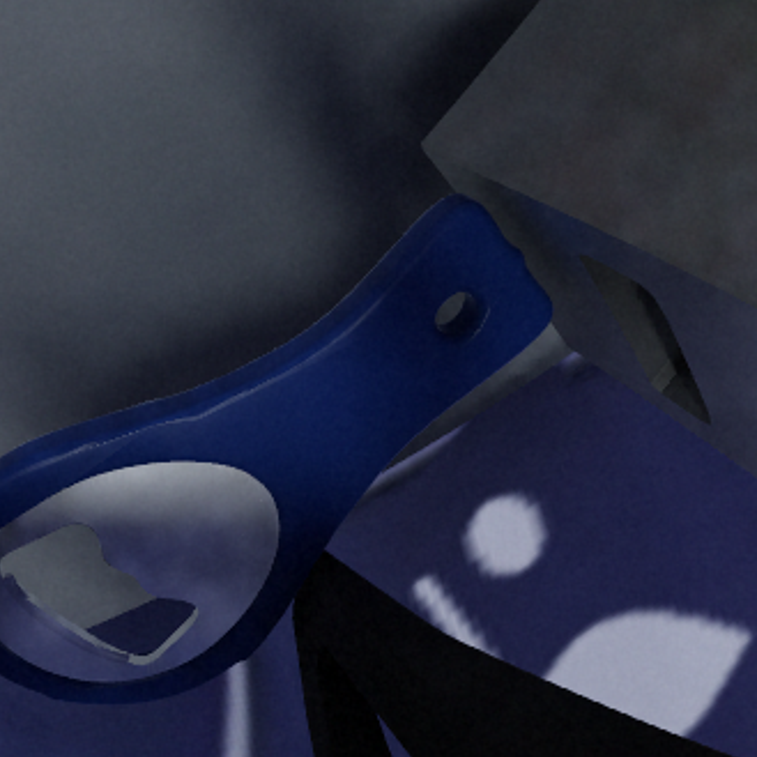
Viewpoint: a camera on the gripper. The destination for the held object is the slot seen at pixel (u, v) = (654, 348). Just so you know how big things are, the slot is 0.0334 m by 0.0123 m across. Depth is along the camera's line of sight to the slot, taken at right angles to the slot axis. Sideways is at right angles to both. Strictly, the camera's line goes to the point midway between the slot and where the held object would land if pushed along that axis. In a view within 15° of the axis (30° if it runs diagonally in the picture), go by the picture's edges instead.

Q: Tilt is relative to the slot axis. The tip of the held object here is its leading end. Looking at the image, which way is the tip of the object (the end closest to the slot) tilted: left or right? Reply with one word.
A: right
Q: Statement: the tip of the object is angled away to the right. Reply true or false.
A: true
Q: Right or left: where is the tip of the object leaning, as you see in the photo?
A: right
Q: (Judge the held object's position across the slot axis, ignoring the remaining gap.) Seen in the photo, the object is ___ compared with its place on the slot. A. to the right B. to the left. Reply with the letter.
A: B
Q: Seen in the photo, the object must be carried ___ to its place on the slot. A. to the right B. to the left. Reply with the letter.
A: A
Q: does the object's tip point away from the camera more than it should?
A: no
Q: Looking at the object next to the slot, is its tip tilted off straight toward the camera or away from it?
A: Its tip is tilted off toward the camera.
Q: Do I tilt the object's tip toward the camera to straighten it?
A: No.
